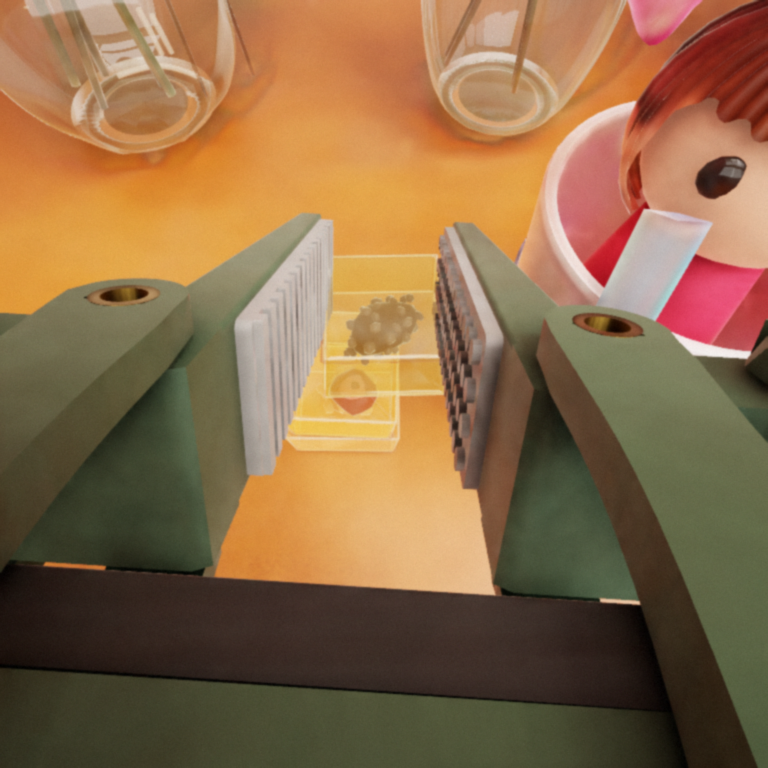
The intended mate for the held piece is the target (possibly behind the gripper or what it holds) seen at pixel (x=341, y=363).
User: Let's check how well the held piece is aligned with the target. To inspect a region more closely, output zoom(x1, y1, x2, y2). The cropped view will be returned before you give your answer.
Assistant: zoom(200, 180, 560, 540)
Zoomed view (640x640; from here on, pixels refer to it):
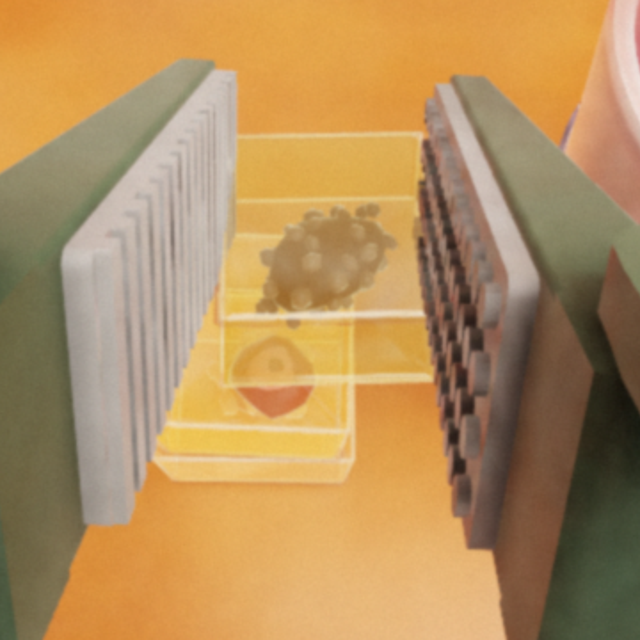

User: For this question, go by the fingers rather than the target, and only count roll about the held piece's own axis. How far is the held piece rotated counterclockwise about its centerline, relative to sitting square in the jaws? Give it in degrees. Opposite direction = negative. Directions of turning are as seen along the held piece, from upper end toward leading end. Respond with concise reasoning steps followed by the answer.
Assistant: Across its leading end, its midline runs from x=220, y=289 to x=427, y=285
Square in the fingers, that would run from x=221, y=281 to x=428, y=293
So it's rolled about 6° counterclockwise
Answer: 6

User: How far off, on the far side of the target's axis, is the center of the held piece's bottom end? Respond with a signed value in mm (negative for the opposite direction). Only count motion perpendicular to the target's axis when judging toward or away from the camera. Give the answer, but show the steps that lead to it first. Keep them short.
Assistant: Leading end at x=324, y=287, target at x=252, y=326
Gap along the axis ≈ 4.6 mm
Pushed straight on, it lands at x=324, y=302
Its miss has a component of 20.4 px away from the camera
Scale that way ≈ 6.11 px/mm
Offset = 20.4 / 6.11 = 3.3 mm
Answer: 3.3

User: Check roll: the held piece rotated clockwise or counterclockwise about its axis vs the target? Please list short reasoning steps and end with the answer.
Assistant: Across its leading end, its midline runs from x=220, y=289 to x=427, y=285
Matched to the target, that would run from x=221, y=283 to x=428, y=291
So it's rolled about 4° counterclockwise
Answer: Counterclockwise

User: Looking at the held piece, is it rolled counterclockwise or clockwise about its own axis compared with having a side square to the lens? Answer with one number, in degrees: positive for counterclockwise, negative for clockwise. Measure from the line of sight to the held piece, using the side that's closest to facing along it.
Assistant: 4

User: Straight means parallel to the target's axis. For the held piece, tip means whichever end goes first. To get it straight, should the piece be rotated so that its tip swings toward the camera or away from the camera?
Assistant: Away from the camera

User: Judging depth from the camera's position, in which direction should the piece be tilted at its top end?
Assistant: Toward the camera's position

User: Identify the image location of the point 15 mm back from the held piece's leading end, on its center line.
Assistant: x=327, y=222

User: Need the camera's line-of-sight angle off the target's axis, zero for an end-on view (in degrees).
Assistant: 27°

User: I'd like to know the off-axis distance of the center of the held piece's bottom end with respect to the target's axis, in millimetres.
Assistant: 11.1 mm
